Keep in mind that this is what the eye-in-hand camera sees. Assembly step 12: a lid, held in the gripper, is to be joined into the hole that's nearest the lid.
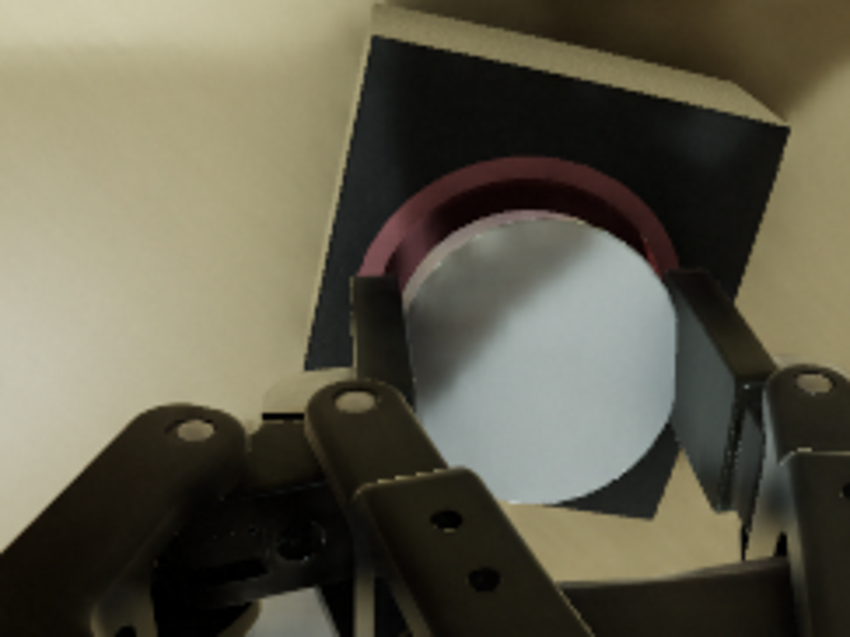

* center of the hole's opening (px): (520, 317)
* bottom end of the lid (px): (526, 345)
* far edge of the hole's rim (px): (551, 436)
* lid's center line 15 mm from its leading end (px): (540, 363)
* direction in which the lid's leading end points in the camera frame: [0.01, -0.05, 1.00]
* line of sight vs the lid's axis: 14°
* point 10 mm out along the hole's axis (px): (527, 344)
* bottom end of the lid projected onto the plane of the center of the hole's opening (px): (519, 320)

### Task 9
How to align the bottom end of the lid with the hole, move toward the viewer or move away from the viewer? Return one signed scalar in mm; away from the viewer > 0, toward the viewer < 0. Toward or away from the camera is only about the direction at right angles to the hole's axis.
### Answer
-0.5

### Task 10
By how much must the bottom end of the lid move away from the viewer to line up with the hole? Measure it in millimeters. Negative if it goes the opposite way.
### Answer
-0.5

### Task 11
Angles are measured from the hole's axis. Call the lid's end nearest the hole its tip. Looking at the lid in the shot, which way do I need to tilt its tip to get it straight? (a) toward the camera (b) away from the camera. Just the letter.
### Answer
a

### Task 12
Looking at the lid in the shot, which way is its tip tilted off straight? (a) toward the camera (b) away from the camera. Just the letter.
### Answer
b

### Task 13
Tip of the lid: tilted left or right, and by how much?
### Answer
Left by 5°

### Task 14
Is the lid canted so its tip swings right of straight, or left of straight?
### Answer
Left
